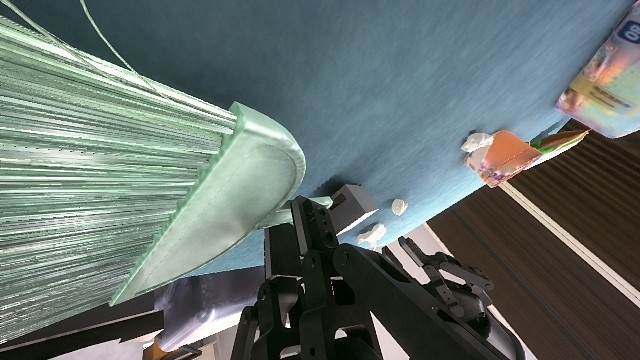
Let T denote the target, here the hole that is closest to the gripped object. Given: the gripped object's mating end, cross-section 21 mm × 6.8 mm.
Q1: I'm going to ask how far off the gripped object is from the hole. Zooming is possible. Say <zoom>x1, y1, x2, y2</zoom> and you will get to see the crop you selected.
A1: <zoom>270, 150, 380, 260</zoom>
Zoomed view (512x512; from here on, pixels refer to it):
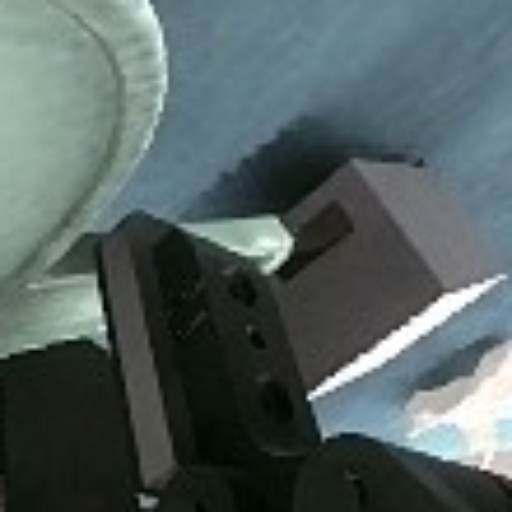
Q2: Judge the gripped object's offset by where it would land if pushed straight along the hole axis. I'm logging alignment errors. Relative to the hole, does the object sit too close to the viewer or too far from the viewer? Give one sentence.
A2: It sits too close to the viewer.
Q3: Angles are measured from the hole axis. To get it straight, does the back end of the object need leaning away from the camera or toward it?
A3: Toward the camera
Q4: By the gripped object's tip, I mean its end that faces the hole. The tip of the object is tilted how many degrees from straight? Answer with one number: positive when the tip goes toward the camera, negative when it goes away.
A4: +3°
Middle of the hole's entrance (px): (308, 242)
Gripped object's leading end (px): (266, 254)
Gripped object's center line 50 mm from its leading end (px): (106, 283)
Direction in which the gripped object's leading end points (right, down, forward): [0.51, 0.02, 0.86]
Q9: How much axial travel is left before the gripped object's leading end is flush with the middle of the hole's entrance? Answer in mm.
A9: Hard to tell at this size: about 18 to 40 mm. A closer look would settle it.
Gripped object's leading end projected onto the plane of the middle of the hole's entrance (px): (317, 248)
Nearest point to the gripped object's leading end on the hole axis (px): (256, 248)
